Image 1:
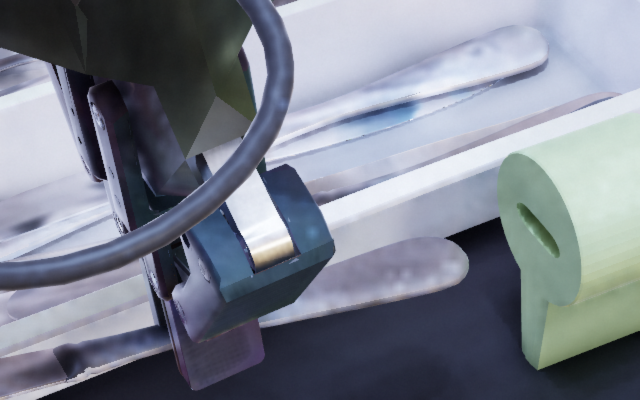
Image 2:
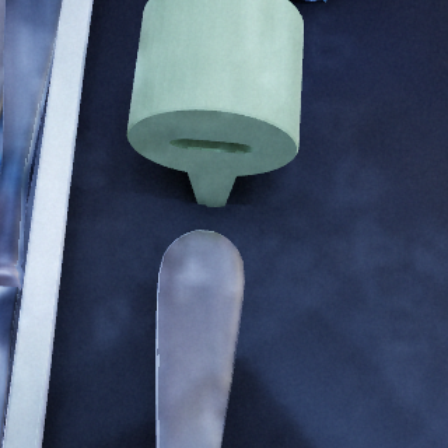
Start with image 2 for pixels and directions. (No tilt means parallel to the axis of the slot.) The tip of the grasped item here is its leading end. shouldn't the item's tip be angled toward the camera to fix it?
yes
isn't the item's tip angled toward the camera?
no
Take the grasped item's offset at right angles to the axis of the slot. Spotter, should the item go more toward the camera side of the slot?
No
